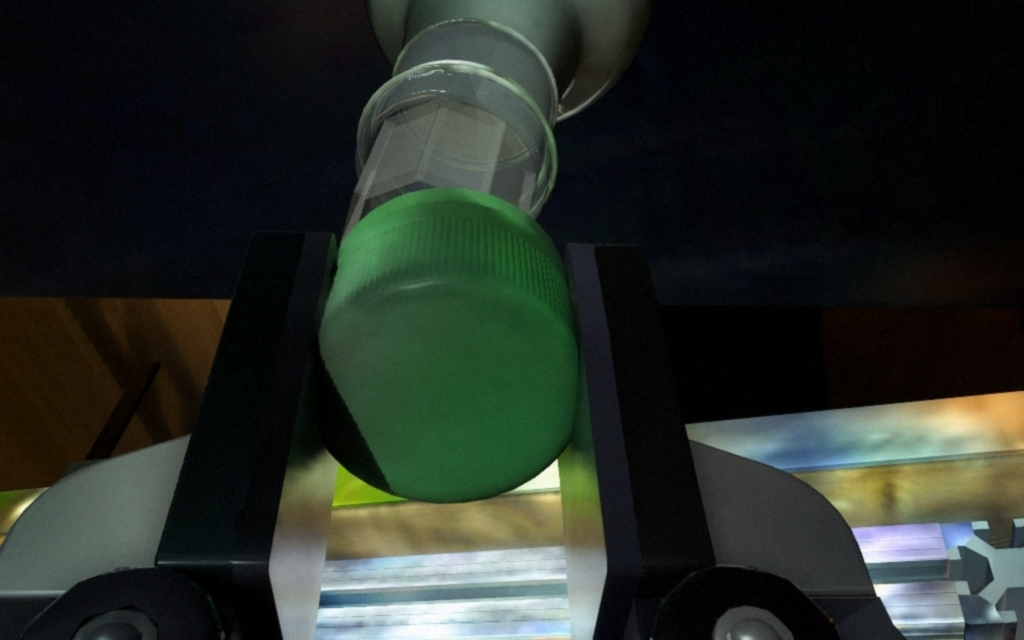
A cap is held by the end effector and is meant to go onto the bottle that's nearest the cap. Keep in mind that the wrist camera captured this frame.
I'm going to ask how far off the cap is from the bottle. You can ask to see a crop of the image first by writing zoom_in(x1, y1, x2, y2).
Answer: zoom_in(250, 40, 760, 550)
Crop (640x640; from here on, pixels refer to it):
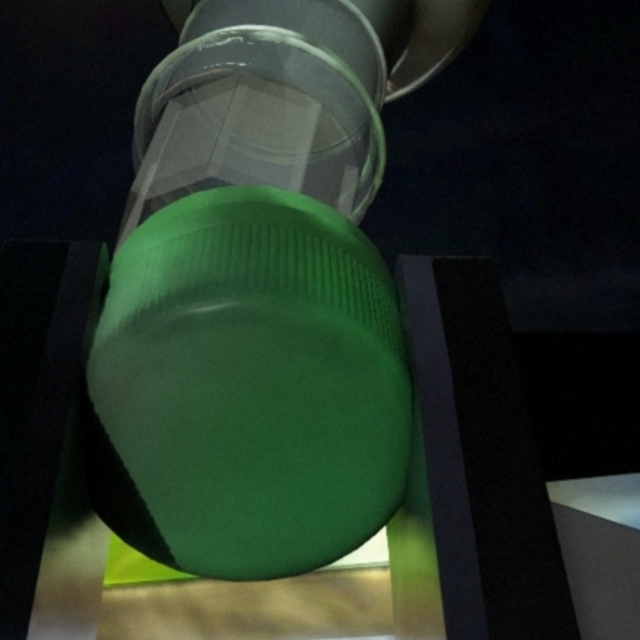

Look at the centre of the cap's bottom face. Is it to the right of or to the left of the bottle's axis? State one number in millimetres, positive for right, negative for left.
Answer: 3.5

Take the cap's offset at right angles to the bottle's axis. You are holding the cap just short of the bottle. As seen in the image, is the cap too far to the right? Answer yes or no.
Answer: Yes

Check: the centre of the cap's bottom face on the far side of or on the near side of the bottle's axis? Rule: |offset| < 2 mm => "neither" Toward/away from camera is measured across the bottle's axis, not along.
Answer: neither

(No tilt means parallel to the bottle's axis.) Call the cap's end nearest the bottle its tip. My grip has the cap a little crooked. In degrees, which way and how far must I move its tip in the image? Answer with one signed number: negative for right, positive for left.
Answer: -6°

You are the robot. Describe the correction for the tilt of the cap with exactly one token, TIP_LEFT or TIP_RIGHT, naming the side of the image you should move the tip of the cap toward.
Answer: TIP_RIGHT

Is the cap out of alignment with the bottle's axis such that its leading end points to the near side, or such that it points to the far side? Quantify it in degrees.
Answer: 14° to the far side

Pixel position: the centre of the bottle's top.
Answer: (225, 260)

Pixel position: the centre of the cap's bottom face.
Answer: (249, 322)

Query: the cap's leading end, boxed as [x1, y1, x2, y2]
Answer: [99, 184, 398, 442]

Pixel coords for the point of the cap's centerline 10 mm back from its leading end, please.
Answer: (248, 388)

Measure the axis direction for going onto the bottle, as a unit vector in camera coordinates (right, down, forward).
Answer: [0.12, -0.68, 0.72]

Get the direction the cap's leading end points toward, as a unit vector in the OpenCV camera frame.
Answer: [-0.05, -0.52, 0.85]

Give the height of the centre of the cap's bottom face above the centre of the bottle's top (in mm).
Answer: 8.2

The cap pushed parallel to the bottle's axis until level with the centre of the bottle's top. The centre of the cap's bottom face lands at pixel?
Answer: (265, 261)

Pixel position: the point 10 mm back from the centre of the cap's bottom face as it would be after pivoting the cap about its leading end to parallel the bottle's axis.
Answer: (227, 408)
